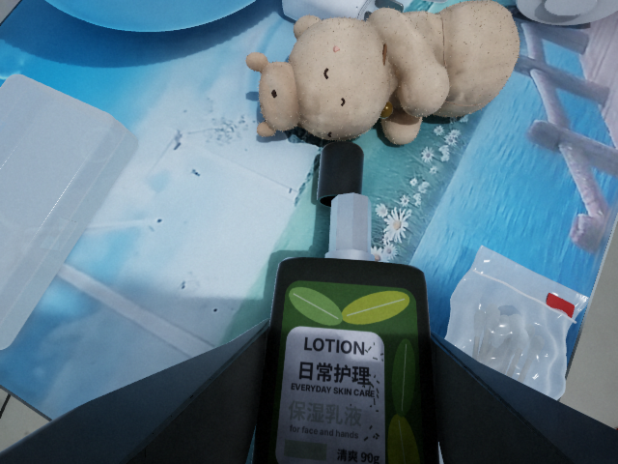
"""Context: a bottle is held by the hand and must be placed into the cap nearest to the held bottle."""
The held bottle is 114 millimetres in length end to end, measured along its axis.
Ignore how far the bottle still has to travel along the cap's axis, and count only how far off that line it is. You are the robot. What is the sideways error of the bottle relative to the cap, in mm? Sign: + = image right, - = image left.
+5.5 mm

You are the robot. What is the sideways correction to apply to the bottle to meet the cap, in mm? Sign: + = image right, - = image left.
-5.5 mm

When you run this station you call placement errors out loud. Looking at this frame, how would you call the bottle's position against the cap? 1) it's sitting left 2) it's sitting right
2

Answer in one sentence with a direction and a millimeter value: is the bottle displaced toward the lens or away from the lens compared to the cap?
It is displaced 13.6 mm toward the lens.

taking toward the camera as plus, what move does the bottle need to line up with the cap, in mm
-13.6 mm

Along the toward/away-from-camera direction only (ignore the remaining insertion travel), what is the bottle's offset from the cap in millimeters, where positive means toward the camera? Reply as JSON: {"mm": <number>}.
{"mm": 13.6}

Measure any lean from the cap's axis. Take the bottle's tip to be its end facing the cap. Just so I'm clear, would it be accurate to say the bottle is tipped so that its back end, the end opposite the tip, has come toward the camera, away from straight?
Yes
